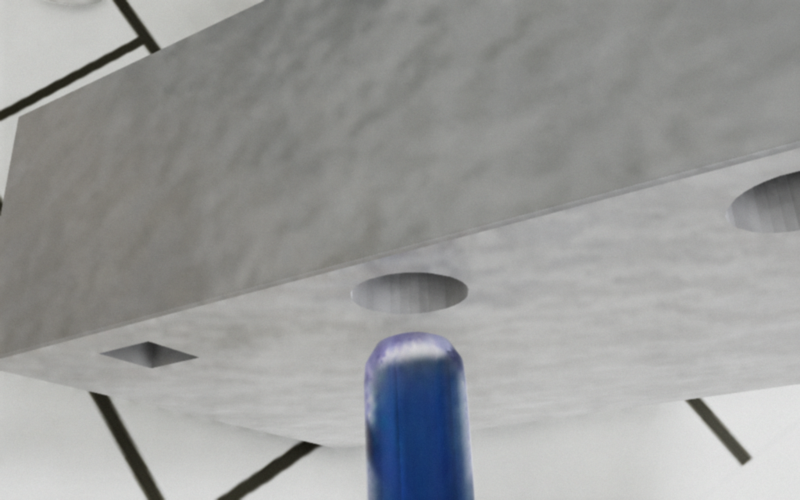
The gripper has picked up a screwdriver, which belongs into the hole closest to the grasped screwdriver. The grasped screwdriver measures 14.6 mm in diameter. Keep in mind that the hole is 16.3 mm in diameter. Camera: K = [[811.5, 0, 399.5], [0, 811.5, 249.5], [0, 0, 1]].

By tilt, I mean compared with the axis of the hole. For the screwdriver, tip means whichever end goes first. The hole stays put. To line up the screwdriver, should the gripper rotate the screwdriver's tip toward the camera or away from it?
Rotate the tip 4° toward the camera.

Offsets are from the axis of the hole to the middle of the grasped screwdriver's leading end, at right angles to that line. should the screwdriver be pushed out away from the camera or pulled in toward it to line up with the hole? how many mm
pulled in toward the camera, 9.1 mm

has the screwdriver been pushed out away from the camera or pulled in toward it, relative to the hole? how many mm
pushed out away from the camera, 9.1 mm
